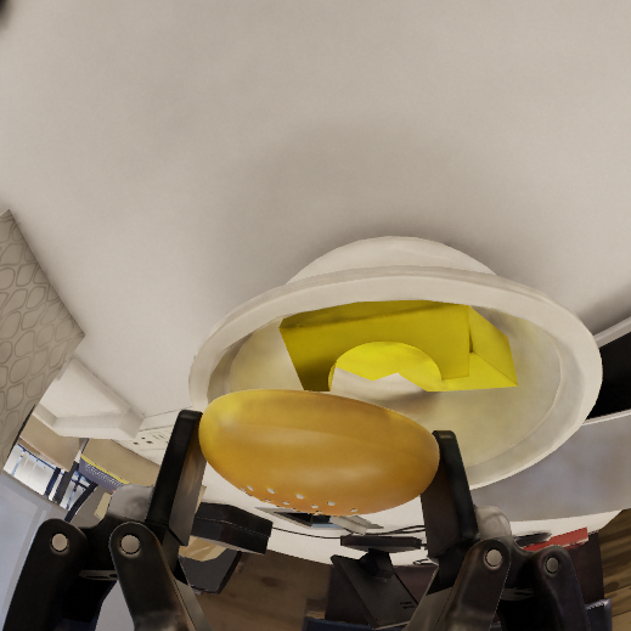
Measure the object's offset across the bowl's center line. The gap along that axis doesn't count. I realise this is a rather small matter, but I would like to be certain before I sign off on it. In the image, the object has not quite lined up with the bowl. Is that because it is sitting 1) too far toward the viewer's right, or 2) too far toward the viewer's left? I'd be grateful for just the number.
2
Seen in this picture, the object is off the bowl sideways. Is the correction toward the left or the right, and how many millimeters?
Toward the right, 25.6 mm
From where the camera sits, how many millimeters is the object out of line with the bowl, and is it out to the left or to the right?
25.6 mm, to the left
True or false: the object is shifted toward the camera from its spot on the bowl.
True
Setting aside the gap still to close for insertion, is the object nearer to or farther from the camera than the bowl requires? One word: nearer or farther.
nearer
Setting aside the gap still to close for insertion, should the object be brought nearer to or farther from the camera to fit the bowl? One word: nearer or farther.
farther
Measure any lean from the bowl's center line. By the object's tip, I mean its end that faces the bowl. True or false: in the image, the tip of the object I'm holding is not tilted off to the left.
True
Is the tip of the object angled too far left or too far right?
Too far right
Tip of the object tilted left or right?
Right
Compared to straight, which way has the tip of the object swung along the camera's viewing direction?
Toward the camera
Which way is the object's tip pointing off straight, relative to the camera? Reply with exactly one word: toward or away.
toward
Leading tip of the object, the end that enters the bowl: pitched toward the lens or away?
Toward the lens
